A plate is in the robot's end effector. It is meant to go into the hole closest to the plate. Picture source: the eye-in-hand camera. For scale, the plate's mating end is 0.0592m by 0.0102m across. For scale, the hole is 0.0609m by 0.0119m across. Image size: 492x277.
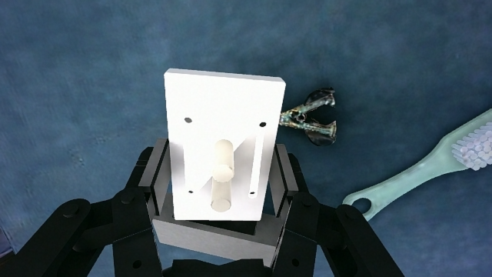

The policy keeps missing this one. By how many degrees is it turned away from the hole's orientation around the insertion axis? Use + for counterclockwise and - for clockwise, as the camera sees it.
13.4°
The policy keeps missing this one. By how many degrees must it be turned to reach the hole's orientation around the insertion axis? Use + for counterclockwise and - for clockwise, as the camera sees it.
-13.4°
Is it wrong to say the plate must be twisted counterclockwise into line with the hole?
Yes
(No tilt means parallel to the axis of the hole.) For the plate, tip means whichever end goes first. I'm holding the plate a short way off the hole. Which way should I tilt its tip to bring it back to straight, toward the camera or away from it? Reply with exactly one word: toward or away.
away
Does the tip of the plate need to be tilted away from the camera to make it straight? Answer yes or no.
yes
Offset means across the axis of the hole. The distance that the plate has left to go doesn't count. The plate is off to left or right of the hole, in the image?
Right
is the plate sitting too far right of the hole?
yes
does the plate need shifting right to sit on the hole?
no
